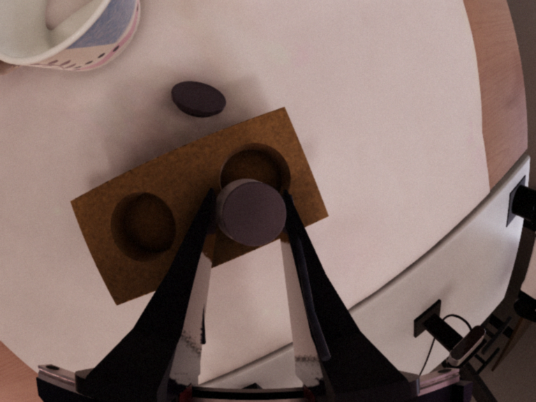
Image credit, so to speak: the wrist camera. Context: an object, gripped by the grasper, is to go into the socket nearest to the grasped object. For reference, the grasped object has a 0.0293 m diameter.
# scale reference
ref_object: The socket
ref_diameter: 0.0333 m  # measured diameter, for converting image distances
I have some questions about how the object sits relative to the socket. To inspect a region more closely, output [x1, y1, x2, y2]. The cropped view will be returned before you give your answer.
[110, 70, 340, 300]
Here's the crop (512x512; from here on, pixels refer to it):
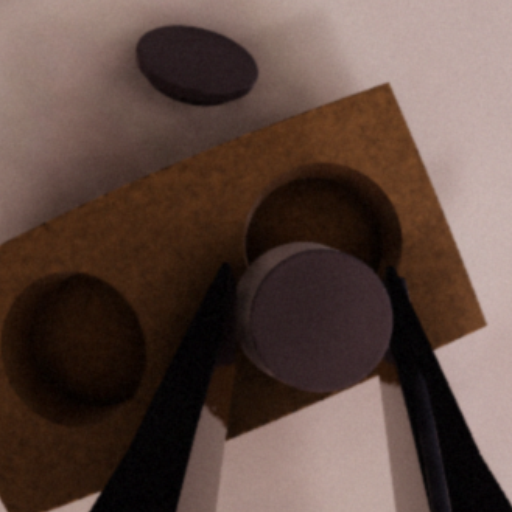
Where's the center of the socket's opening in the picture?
(323, 241)
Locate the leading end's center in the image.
(303, 313)
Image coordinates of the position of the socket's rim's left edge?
(243, 241)
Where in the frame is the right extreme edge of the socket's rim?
(402, 242)
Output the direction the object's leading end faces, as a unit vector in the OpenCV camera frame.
[-0.16, 0.00, 0.99]
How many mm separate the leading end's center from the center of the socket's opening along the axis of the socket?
Hard to tell when looking along the axis: probably 0 to 9 mm. A side view would help.
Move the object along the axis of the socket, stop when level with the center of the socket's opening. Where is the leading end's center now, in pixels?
(303, 312)
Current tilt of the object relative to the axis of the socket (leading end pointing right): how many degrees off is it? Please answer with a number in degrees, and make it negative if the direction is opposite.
0
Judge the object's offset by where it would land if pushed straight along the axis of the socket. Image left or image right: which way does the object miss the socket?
Image left
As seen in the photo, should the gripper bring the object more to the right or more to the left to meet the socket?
It should bring it more to the right.
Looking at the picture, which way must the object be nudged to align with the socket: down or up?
Up
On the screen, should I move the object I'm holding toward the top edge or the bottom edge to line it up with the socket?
top
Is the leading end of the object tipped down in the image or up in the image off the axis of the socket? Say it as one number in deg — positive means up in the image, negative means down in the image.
-2
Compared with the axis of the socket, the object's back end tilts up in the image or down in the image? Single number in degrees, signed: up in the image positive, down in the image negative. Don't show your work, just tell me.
2
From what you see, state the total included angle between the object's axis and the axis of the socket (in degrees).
2
